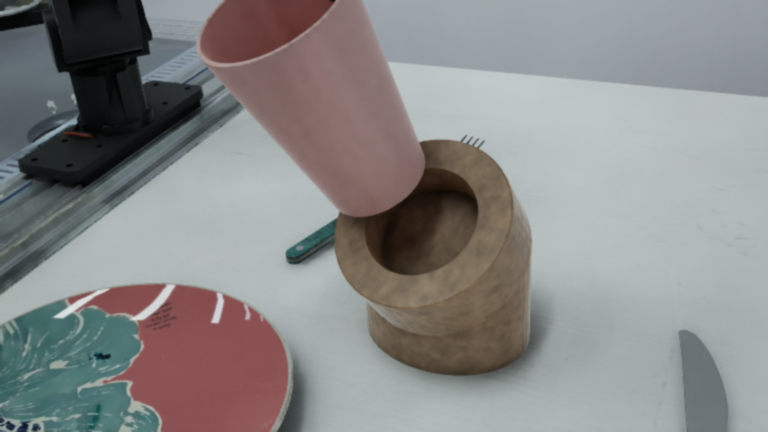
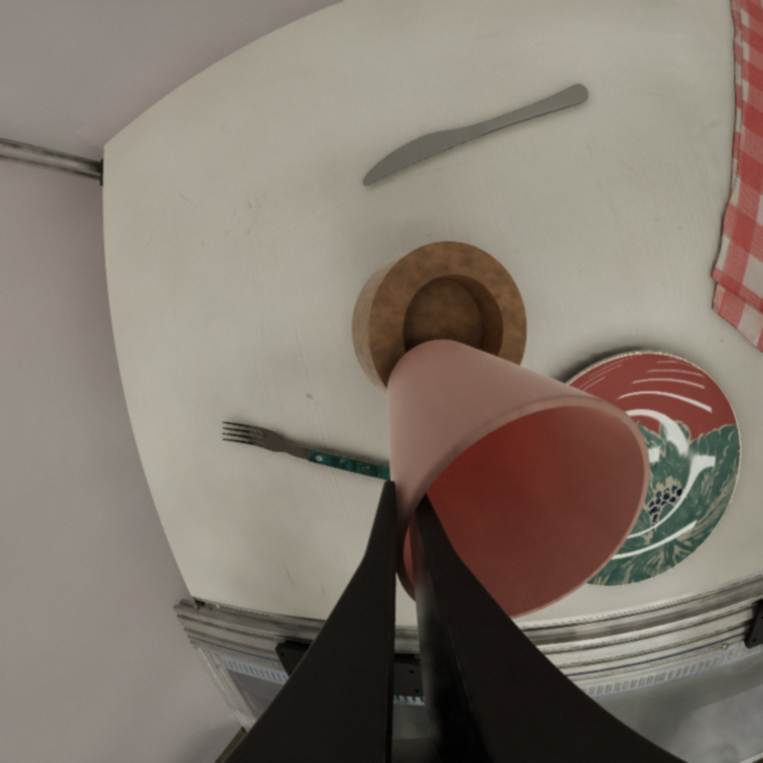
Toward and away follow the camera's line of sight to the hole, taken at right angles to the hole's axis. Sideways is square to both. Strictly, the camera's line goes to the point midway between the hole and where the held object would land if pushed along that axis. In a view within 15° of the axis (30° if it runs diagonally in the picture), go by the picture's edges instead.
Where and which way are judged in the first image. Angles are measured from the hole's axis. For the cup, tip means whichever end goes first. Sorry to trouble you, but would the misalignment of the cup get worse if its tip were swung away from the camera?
No
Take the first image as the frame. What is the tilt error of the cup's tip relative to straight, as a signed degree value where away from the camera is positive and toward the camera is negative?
-13°
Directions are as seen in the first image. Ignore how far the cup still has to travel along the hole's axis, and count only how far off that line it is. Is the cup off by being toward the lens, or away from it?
Away from the lens, 36.5 mm.
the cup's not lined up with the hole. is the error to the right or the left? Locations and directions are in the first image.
to the left
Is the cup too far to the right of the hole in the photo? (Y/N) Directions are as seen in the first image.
N
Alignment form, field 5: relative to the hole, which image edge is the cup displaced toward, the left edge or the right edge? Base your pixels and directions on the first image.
Left edge
